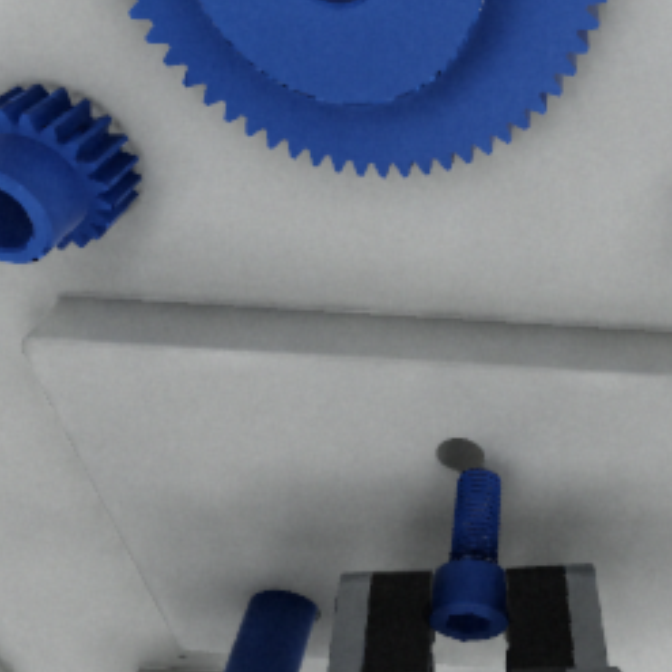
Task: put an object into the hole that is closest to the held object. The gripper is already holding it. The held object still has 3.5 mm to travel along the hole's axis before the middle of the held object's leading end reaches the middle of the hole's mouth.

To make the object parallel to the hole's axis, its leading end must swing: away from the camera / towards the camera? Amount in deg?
away, 4°

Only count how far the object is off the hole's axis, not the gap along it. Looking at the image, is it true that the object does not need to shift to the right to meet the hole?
Yes

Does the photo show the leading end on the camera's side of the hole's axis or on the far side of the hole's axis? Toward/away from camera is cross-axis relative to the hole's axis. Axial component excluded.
far side

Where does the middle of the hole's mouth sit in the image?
(459, 455)

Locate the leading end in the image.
(479, 480)

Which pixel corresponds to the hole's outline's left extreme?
(436, 452)

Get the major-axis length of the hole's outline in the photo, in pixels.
48 px

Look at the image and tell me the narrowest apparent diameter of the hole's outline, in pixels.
32 px

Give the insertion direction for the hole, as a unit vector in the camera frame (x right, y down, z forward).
[0.04, -0.65, 0.76]

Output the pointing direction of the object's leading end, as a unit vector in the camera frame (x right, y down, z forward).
[0.01, -0.70, 0.72]

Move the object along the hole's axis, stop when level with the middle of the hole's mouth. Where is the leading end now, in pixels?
(481, 466)

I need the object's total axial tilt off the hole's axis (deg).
4°
